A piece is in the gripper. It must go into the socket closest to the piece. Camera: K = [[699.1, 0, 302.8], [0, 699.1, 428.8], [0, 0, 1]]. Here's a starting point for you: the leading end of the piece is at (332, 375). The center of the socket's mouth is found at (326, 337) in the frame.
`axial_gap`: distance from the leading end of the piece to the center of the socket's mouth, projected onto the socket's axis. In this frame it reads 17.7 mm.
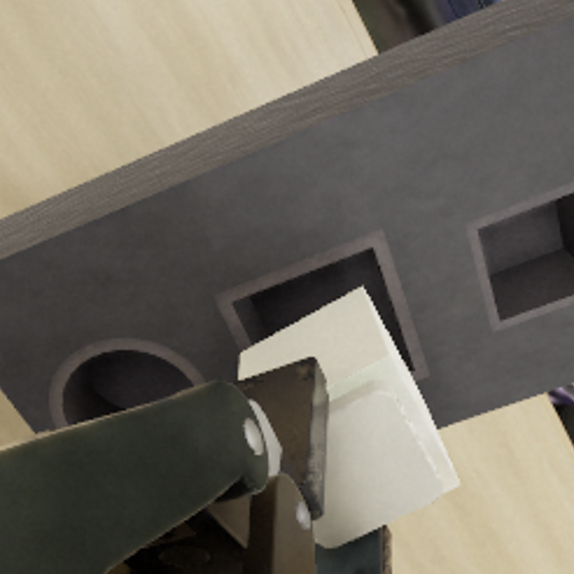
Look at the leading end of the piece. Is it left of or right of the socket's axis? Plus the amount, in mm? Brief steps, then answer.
Leading end at (332, 375), socket at (326, 337)
Gap along the axis ≈ 17.7 mm
Pushed straight in, it lands at (326, 339)
Its miss has a component of 1.0 px left
Scale that way ≈ 3.92 px/mm
Offset = 1.0 / 3.92 = 0.3 mm
Final answer: left, 0.3 mm
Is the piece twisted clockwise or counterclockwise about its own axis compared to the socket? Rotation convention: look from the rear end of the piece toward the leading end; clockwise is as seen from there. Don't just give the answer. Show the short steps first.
Across its leading end, its midline runs from (274, 405) to (393, 343)
Matched to the socket, that would run from (270, 398) to (397, 350)
So it's rolled about 8° counterclockwise
Final answer: counterclockwise
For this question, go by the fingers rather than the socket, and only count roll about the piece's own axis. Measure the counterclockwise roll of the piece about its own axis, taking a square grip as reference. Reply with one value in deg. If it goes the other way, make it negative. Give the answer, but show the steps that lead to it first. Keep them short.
Across its leading end, its midline runs from (274, 405) to (393, 343)
Square in the fingers, that would run from (270, 399) to (396, 349)
So it's rolled about 7° counterclockwise
Final answer: 7
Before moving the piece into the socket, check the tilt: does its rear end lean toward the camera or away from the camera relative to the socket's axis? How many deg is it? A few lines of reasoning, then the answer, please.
If it were straight, the piece would be seen about 31° from end-on
It's seen about 26° from end-on
Its rear end leans 31 - 26 = 5° toward the camera, so its leading end points away from the camera
Final answer: toward, 5°
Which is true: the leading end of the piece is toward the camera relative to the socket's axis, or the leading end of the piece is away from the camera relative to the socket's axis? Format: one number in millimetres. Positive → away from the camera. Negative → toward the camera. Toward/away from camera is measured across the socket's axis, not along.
0.5
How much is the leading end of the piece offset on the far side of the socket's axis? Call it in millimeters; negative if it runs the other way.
0.5
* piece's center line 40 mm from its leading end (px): (352, 466)
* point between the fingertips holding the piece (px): (307, 465)
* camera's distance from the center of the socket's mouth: 18.0 cm
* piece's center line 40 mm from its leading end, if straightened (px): (353, 484)
